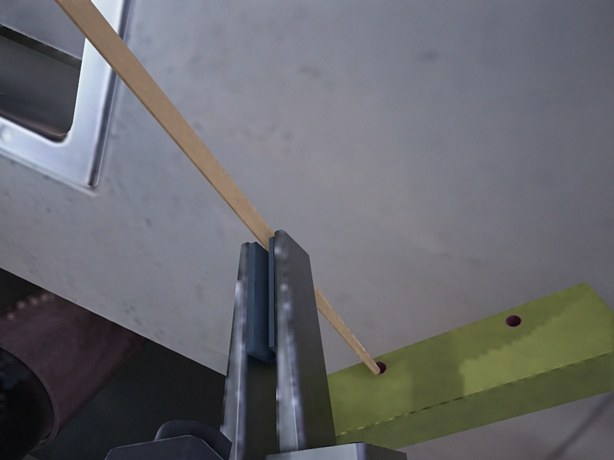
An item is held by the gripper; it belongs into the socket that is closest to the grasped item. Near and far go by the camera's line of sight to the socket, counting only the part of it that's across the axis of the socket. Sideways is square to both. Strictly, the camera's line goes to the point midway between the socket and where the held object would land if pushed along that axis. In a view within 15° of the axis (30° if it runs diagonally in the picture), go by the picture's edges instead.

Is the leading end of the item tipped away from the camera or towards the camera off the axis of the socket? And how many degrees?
8.9° away
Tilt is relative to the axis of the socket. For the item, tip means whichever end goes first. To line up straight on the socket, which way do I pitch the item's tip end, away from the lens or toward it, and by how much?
Toward the lens, 8.9°
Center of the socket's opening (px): (380, 367)
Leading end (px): (376, 370)
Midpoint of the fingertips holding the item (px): (276, 251)
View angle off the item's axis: 32.4°
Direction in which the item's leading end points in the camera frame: [0.47, 0.67, 0.58]
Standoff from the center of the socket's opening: 1.4 mm
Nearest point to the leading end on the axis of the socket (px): (379, 366)
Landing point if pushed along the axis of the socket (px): (377, 371)
